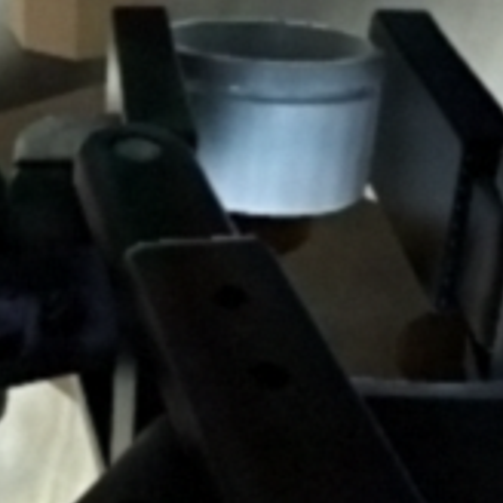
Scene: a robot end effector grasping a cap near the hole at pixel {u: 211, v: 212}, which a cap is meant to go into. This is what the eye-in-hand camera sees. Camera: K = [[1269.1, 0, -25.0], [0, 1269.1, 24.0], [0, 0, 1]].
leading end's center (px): (256, 184)
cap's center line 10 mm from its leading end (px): (261, 111)
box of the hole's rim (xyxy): [110, 169, 314, 263]
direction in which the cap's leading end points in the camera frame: [-0.02, 0.98, 0.19]
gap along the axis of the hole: 14 mm
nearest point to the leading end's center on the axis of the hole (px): (216, 124)
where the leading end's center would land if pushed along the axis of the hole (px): (249, 281)
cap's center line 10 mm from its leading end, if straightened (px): (261, 115)

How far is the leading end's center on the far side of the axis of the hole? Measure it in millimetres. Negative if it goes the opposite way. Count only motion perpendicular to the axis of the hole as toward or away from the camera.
-19

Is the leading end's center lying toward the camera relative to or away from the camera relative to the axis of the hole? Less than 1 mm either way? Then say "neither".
toward

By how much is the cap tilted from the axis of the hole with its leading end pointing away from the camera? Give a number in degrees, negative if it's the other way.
-8

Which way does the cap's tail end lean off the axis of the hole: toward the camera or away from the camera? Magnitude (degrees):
away, 8°
